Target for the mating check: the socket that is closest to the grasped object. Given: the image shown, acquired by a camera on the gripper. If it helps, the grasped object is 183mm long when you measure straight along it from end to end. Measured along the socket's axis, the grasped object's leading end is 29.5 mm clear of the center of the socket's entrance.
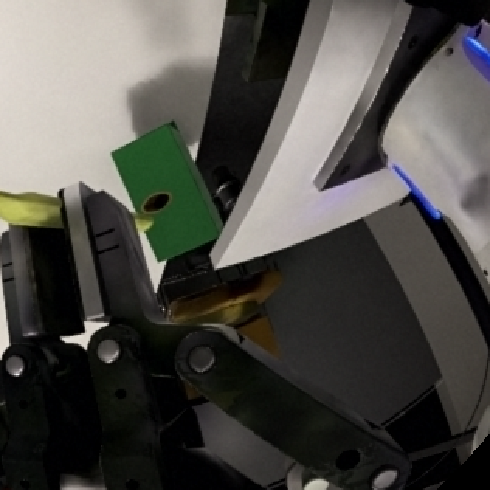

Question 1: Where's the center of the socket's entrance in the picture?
(156, 202)
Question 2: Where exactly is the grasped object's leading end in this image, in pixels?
(143, 224)
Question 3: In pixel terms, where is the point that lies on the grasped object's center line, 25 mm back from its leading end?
(126, 222)
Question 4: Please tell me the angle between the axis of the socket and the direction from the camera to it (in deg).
12.4
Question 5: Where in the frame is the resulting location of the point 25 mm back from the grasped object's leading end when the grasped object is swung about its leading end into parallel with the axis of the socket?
(129, 231)
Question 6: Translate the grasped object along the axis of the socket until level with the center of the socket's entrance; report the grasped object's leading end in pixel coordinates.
(156, 218)
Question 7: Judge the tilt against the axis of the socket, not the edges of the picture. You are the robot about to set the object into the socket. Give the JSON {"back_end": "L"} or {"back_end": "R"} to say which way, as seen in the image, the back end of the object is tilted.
{"back_end": "L"}
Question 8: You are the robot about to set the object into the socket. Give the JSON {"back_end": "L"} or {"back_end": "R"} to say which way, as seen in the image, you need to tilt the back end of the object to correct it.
{"back_end": "R"}
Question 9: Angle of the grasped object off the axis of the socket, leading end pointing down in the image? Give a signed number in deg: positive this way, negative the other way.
8.5
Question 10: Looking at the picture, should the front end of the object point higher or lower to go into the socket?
higher
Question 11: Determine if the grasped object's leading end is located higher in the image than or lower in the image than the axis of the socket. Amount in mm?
9 mm lower
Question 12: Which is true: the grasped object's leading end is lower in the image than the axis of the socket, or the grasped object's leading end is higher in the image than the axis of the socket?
Lower
